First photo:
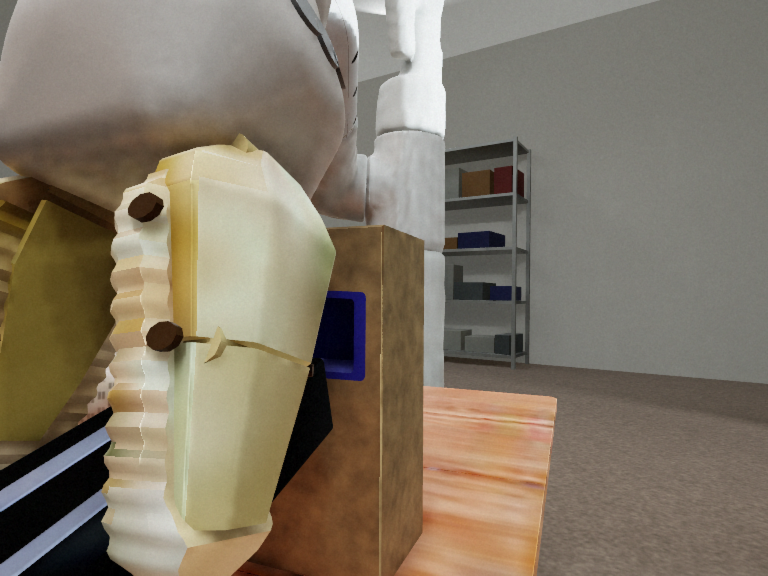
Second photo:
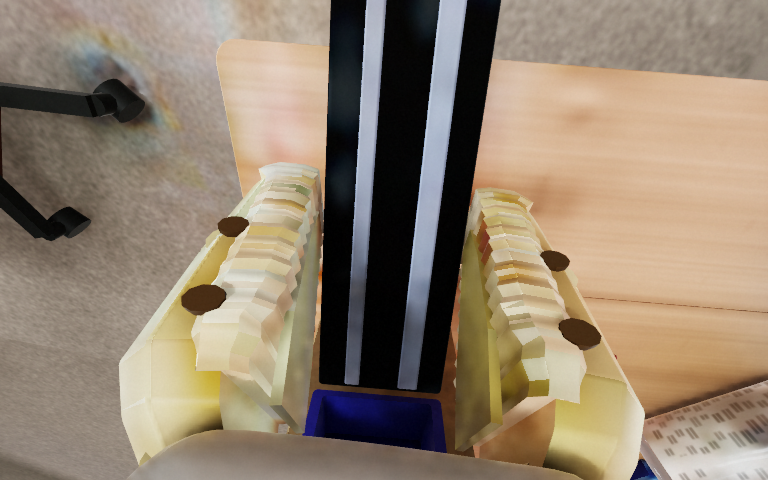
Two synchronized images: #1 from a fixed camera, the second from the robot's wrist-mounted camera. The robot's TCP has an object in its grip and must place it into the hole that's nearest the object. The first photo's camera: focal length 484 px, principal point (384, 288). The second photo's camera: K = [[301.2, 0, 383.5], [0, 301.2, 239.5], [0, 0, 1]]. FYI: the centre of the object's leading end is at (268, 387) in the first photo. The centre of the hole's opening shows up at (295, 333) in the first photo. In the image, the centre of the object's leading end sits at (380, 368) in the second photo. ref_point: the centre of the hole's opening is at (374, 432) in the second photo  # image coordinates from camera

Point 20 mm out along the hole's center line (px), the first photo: (267, 336)
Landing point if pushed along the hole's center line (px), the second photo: (377, 390)
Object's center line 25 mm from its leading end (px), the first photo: (227, 421)
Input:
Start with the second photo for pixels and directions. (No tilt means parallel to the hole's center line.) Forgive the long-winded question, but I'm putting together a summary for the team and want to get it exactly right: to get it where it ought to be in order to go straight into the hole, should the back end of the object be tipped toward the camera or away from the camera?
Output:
Toward
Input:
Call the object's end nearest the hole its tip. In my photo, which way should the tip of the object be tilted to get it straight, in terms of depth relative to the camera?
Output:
Away from the camera
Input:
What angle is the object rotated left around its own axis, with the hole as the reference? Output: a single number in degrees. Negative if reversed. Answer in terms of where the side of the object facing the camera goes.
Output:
0
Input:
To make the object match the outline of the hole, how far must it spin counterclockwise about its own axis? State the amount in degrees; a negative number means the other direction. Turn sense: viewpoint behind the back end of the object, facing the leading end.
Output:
0
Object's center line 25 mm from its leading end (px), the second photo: (384, 323)
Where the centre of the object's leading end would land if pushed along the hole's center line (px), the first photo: (294, 380)
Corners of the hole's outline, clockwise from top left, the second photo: (322, 395), (431, 404), (437, 476), (307, 465)
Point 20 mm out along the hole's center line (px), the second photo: (377, 408)
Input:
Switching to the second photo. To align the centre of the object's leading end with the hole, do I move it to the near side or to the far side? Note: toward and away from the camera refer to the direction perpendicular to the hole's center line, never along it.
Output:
Near side
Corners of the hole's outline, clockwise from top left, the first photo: (242, 296), (354, 297), (353, 373), (241, 365)
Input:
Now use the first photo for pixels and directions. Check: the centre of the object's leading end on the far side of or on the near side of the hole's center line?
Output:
Far side
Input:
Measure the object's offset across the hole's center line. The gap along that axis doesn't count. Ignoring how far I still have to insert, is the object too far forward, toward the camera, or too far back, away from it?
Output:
It's too far back.
